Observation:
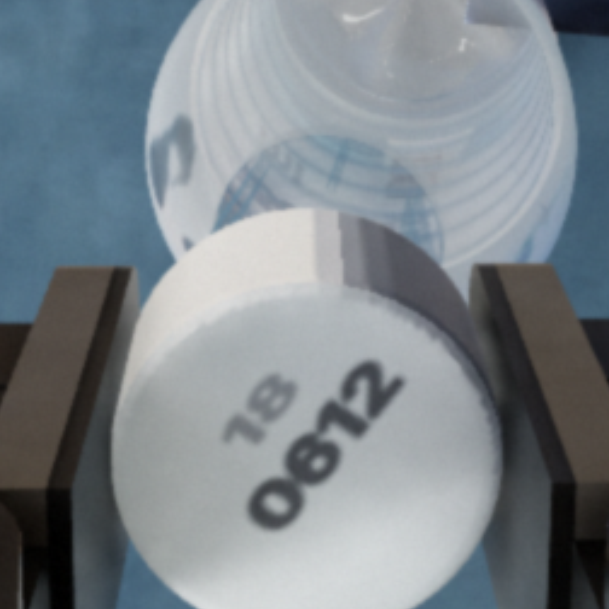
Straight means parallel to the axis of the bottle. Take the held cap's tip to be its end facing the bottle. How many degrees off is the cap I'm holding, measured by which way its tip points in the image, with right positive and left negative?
-9°
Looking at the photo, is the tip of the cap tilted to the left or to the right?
To the left.
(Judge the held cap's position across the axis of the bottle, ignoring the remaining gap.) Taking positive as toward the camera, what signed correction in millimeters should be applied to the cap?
-4 mm
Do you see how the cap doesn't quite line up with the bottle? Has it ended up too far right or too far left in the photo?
It's ended up too far right.
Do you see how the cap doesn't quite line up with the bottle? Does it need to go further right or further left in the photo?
It needs to go further left.
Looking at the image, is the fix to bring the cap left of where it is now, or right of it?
The fix is to bring it left.
